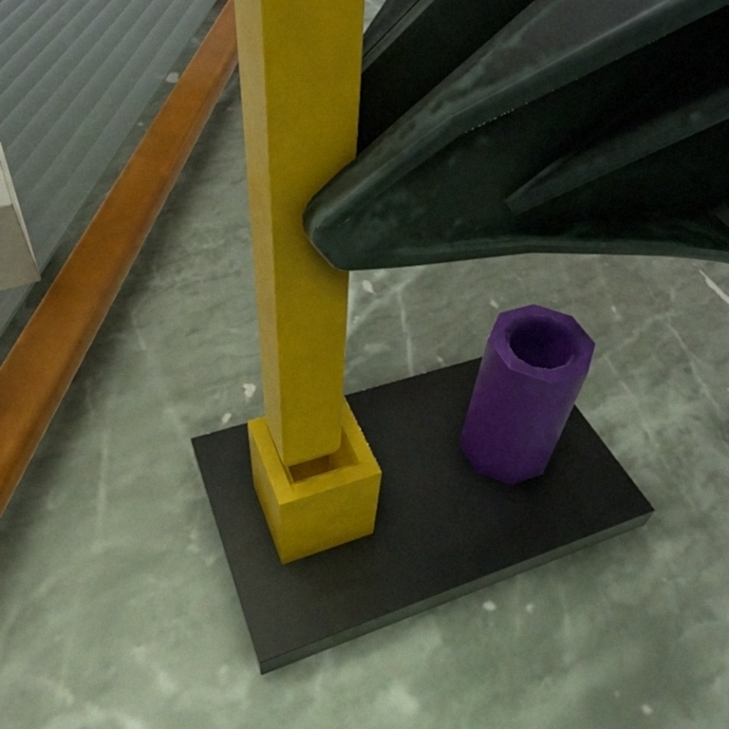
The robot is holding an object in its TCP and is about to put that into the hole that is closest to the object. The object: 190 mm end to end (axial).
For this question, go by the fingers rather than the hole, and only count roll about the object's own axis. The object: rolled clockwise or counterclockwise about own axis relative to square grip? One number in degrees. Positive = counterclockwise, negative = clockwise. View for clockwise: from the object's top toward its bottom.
0.5
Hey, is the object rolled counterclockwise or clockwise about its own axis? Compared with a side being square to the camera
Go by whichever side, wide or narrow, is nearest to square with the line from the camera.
Counterclockwise
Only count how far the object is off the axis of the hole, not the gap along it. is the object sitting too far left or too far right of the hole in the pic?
too far left
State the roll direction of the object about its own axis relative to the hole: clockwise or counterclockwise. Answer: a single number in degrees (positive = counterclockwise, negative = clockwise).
0.1
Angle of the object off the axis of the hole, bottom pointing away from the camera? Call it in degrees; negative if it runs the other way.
-0.4
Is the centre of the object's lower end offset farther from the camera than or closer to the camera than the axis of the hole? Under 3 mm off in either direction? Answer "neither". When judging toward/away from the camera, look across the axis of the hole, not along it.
neither
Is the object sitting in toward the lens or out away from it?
in
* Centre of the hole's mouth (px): (313, 445)
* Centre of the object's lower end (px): (302, 440)
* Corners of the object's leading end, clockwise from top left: (268, 427), (318, 413), (337, 453), (285, 469)
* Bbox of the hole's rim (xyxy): [269, 410, 357, 483]
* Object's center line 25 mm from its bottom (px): (301, 371)
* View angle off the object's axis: 36.0°
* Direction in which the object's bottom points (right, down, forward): [-0.06, 0.67, 0.74]
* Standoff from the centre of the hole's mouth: 4 mm
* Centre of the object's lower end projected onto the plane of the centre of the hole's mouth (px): (302, 450)
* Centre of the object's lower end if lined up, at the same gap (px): (313, 435)
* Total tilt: 0.4°
